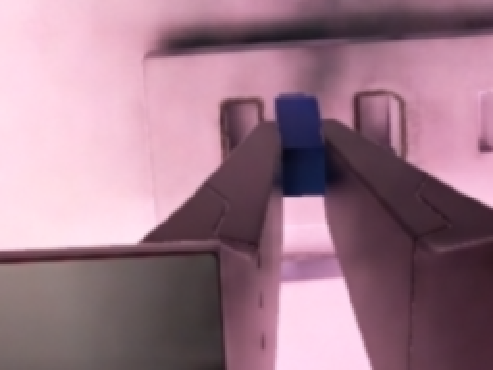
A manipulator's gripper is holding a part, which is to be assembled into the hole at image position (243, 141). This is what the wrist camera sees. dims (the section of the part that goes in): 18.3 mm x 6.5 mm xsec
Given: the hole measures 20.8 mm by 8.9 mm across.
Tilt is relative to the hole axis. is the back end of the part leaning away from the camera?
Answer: no

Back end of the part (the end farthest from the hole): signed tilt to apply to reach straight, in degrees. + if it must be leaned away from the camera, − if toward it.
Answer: 3°

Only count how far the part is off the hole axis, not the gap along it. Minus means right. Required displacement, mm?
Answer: 13.0 mm

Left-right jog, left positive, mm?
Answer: 13.0 mm

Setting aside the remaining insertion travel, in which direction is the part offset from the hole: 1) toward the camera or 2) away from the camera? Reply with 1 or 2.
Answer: 1
